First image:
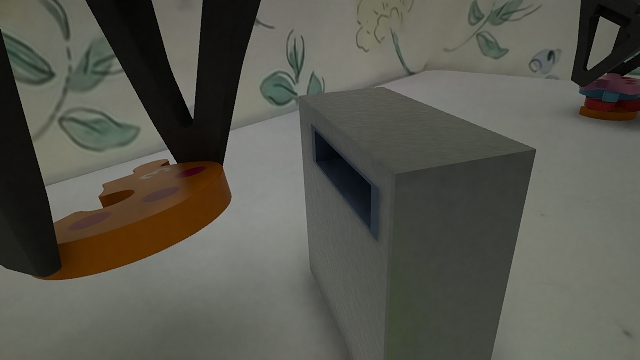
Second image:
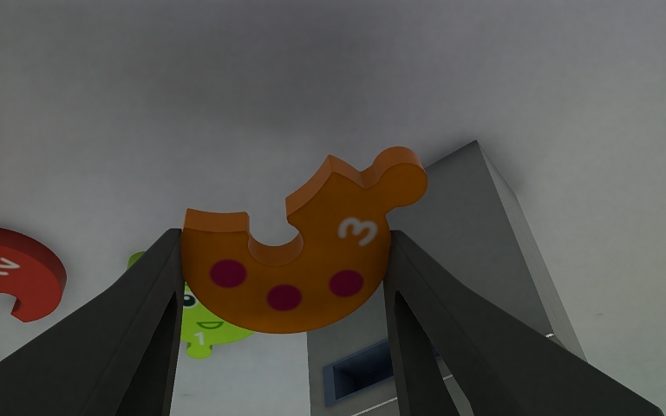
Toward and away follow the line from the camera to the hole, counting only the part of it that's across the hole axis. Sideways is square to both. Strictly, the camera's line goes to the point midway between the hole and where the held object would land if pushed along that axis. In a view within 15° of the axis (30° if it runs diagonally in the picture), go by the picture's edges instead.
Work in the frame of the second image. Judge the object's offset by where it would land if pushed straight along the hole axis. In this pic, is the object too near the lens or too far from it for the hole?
Too near

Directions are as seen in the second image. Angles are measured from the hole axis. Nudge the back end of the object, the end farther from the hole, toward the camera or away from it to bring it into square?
Toward the camera

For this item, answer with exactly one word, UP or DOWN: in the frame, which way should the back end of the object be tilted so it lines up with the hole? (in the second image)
DOWN

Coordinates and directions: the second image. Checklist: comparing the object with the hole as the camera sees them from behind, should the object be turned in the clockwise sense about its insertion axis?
Yes

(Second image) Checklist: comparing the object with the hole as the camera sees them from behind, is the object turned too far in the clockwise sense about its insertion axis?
No

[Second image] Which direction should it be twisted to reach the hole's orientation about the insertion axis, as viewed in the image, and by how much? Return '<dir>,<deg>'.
clockwise,8
